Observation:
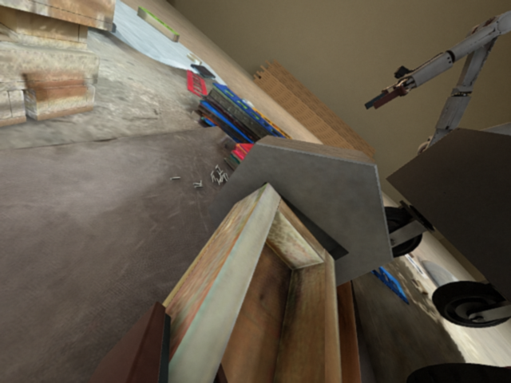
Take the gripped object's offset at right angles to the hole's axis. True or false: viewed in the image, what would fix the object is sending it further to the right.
True

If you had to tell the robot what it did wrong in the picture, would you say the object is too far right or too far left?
I'd say it's too far left.

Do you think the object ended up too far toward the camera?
Yes

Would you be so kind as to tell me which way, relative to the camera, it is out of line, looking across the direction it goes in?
Toward the camera

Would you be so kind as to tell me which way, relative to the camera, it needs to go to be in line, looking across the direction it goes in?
Away from the camera

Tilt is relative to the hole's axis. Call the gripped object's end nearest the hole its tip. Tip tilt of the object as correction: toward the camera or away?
As correction, the tip should be tilted 6.5° away from the camera.

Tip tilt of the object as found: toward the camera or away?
As found, the tip is tilted 6.5° toward the camera.

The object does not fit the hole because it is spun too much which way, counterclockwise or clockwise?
clockwise

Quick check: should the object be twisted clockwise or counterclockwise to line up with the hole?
counterclockwise
